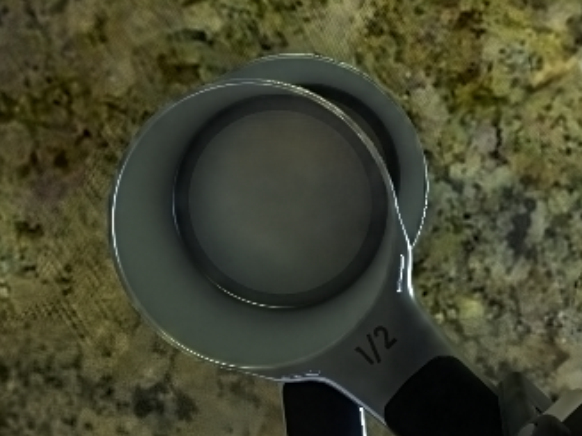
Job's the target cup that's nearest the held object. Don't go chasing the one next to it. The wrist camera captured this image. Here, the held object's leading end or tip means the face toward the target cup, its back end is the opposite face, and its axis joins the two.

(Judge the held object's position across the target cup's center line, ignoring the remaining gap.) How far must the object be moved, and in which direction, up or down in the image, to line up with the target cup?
4 mm up
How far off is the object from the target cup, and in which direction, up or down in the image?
4 mm down
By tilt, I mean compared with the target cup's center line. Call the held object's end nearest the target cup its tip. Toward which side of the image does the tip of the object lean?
Right
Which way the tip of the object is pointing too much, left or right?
It points too much to the right.
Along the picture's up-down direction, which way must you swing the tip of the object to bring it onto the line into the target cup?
Downward
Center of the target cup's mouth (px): [294, 185]
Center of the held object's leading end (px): [279, 202]
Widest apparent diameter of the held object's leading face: 220 px
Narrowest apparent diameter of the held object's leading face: 213 px
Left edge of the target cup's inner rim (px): [165, 185]
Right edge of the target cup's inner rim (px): [424, 185]
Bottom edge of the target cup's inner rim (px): [294, 315]
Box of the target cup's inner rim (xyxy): [168, 56, 422, 315]
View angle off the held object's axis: 16°
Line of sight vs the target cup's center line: 7°
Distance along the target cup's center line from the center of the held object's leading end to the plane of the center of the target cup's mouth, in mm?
Unclear when looking along the axis: about 0 to 19 mm. A look from the side would settle it.
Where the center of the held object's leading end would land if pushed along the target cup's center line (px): [285, 197]
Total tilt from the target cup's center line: 6°
